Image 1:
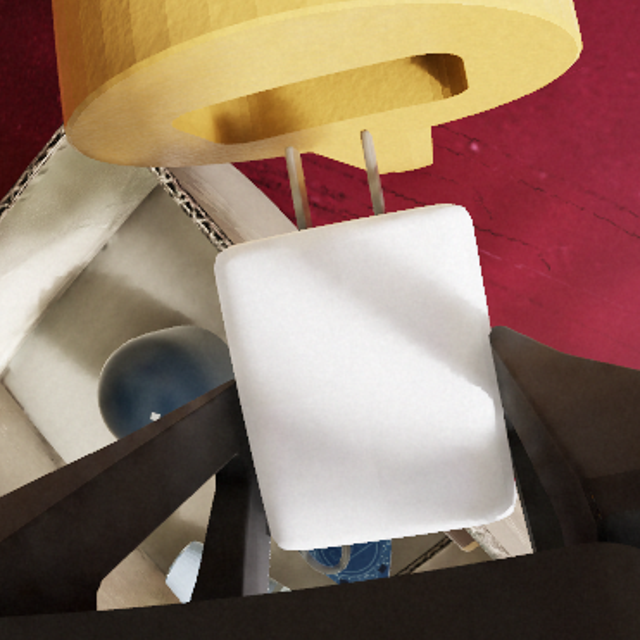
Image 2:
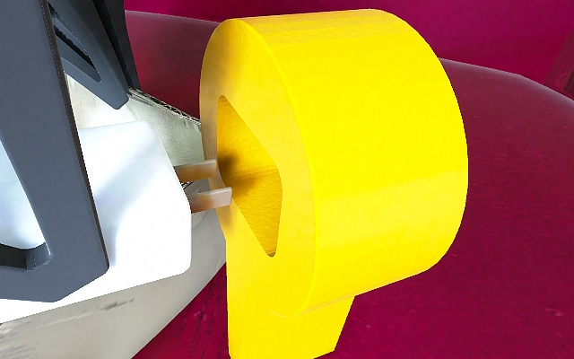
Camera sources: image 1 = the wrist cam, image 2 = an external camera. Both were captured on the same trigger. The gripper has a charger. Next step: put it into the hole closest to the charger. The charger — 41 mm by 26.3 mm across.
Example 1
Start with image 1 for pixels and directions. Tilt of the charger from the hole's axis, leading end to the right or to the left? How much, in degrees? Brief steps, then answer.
Leading end at x=328, y=140
50 mm back along its center line: x=382, y=434
If it were straight, that would be at x=382, y=433
The difference has a component of 0.6 px to the left
At about 5.93 px/mm, that's 0.6 / 5.93 = 0.1 mm
Its rear end leans asin(0.1 / 50) = 0° that way
So: 0 deg
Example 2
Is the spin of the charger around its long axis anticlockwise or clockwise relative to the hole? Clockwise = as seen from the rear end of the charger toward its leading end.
Clockwise
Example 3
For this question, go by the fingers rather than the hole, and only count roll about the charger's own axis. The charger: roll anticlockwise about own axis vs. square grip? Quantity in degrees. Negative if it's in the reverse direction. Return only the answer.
-1
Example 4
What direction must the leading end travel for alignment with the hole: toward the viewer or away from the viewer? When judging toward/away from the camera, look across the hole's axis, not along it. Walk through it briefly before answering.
Image 1: leading end at x=328, y=140, hole at x=326, y=102
Image 2: leading end at x=223, y=181, hole at x=244, y=173
Let g be the gap along the axis, d the offset away from image 1's camera, and s the offset to the right in image 1
s ≈ -0.7 mm
In image 1 it looks 6.3 mm out along the axis: 0.97 g + 0.25 d = 6.3
In image 2 it looks 1.0 mm across the axis (down is positive): 0.63 d + 0.78 s = 1.0
Solving: g = 5.9 mm, d = 2.5 mm
So: Toward
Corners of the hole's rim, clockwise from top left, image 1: x=155, y=121, x=460, y=46, x=470, y=94, x=230, y=148
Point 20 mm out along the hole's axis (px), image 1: x=347, y=220
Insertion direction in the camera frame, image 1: [-0.18, -0.97, -0.16]
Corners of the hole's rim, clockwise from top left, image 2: x=217, y=86, x=285, y=175, x=274, y=267, x=216, y=171
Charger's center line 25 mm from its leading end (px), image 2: x=133, y=199
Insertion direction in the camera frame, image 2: [0.89, -0.20, 0.40]
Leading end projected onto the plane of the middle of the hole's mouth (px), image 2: x=242, y=177
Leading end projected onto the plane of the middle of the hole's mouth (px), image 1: x=322, y=107
